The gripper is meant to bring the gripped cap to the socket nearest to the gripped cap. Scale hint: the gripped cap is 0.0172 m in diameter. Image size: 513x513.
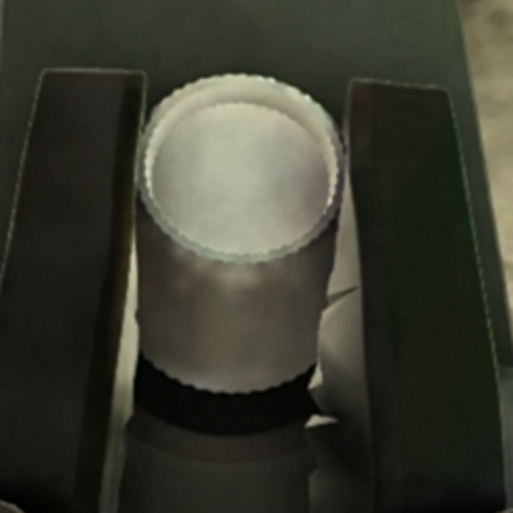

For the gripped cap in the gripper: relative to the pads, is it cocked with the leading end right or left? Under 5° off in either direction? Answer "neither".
neither
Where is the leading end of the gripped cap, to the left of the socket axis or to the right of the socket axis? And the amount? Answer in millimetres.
0 mm
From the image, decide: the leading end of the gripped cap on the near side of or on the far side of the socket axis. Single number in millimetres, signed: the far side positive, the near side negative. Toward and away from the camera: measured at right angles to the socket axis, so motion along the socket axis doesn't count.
0
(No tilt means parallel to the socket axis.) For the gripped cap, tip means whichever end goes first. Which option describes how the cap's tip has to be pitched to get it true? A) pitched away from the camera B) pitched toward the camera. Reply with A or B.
B
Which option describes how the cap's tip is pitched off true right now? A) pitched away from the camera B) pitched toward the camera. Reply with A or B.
A
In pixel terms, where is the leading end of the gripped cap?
[233, 286]
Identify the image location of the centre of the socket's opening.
[230, 310]
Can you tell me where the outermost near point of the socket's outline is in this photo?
[220, 437]
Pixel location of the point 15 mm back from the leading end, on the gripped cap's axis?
[241, 186]
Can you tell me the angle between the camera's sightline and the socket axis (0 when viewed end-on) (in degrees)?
29°
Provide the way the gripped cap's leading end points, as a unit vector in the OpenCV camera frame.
[-0.09, 0.59, 0.80]
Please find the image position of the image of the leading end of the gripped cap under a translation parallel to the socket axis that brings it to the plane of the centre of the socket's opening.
[231, 307]
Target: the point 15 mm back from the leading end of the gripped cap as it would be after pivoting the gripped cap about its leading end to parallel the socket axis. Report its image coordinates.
[241, 175]
